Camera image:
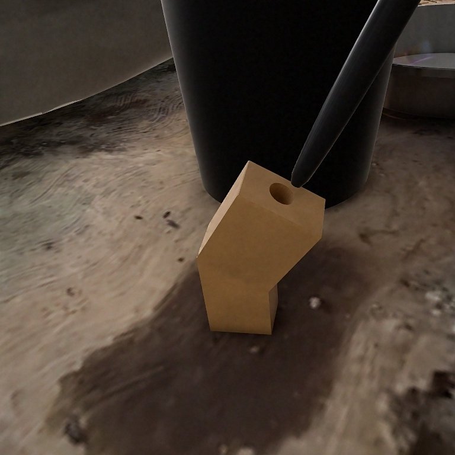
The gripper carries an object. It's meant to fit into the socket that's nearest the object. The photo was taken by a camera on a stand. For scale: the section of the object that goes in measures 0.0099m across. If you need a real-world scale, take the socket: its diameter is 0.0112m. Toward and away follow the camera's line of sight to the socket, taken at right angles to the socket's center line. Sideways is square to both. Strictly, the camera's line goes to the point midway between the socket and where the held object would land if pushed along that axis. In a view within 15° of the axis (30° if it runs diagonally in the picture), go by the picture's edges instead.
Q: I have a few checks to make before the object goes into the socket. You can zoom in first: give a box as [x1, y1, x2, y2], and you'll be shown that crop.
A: [210, 100, 370, 260]
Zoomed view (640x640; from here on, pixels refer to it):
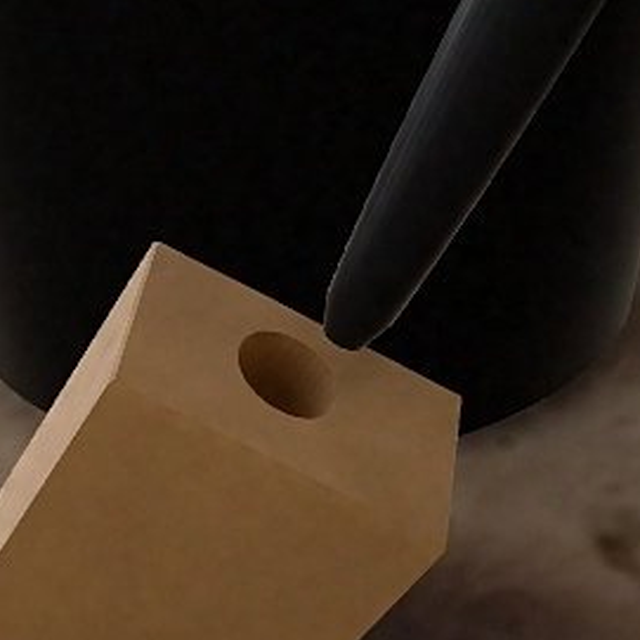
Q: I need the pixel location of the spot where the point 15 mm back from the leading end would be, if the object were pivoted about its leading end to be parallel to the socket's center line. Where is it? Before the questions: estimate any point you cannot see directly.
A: (427, 227)
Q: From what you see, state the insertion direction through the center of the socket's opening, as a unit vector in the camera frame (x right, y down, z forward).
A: [-0.39, 0.58, 0.72]
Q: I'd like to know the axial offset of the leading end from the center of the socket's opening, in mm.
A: 8.8 mm
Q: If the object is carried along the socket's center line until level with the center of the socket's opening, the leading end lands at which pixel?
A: (297, 395)
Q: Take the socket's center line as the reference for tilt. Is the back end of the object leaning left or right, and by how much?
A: Left, 8°
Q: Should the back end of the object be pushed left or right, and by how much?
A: Right, 8°
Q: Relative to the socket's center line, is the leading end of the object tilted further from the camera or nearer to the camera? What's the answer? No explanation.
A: Nearer
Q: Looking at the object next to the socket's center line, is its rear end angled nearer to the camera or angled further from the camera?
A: Further
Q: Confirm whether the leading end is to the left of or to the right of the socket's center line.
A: Right
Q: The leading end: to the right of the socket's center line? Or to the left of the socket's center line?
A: Right
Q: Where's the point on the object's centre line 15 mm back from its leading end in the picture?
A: (417, 205)
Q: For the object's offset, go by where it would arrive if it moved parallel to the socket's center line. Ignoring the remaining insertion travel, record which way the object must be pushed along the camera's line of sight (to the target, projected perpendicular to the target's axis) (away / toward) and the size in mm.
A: Away, 1.8 mm
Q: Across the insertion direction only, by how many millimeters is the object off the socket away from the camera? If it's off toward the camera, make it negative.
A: -1.8 mm
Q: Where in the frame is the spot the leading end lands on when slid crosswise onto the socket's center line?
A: (332, 315)
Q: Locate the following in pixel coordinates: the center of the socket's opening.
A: (288, 374)
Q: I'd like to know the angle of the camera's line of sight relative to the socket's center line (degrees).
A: 52°
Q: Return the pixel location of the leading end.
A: (342, 337)
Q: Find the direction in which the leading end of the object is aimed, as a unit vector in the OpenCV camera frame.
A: [-0.36, 0.73, 0.58]
